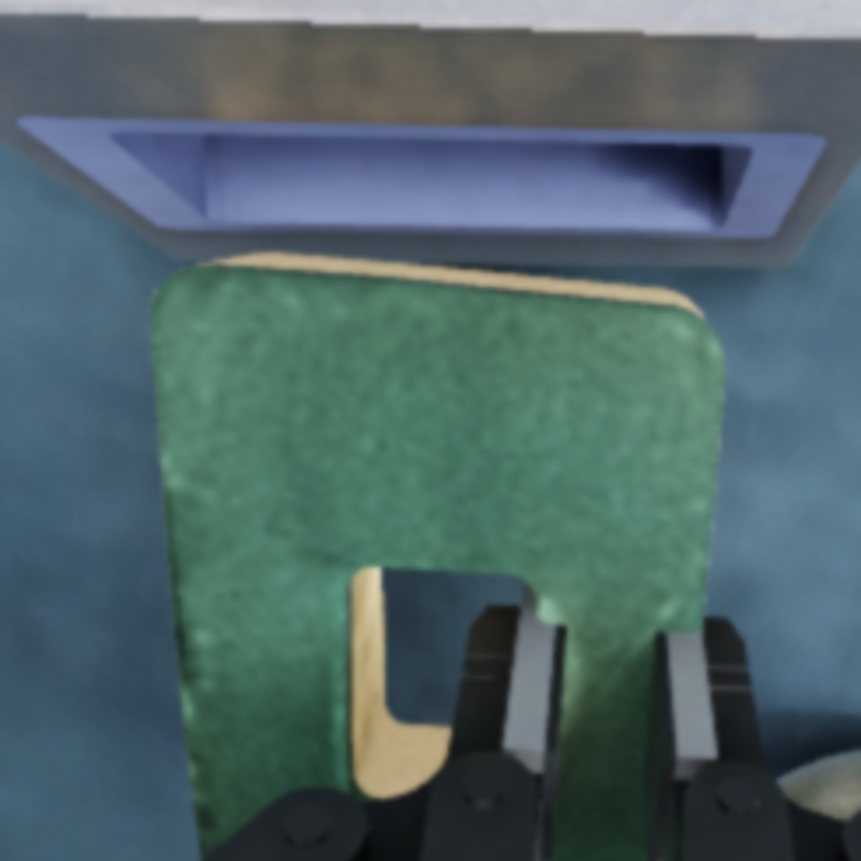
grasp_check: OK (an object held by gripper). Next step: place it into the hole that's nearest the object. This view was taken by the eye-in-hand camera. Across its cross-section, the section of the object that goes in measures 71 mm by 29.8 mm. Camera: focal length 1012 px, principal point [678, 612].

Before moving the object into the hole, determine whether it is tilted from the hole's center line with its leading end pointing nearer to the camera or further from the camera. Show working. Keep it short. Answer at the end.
If it were straight, the object would be seen about 76° from end-on
It's seen about 94° from end-on
Its tail end leans 94 - 76 = 18° further from the camera, so its leading end points nearer to the camera
Final answer: Nearer
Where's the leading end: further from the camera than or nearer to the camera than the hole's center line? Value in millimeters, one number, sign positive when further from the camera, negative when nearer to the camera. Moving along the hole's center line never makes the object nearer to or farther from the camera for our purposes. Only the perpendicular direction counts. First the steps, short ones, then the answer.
Leading end at [461, 276], hole at [456, 187]
Gap along the axis ≈ 10.4 mm
Pushed straight in, it lands at [459, 196]
Its miss has a component of 8.8 px further from the camera
Scale that way ≈ 2.58 px/mm
Offset = 8.8 / 2.58 = 3.4 mm
Final answer: 3.4
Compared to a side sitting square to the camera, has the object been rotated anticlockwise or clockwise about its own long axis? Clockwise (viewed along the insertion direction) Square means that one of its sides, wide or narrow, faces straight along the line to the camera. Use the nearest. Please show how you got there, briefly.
Across its leading end, its midline runs from [208, 252] to [701, 299]
Square to the camera, that would run from [199, 254] to [697, 297]
So it's rolled about 7° anticlockwise
Final answer: Anticlockwise
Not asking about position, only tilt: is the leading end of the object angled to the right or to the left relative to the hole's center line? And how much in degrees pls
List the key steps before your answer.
Leading end at [461, 276]
50 mm back along its center line: [455, 621]
If it were straight, that would be at [470, 648]
The difference has a component of 14.6 px to the left
At about 7.08 px/mm, that's 14.6 / 7.08 = 2.1 mm
Its tail end leans asin(2.1 / 50) = 2° that way, so its leading end points to the right
Final answer: Right, 2°
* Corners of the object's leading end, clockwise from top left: [163, 258], [243, 248], [691, 291], [713, 309]
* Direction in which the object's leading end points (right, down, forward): [0.10, -0.93, -0.37]
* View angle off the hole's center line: 72°
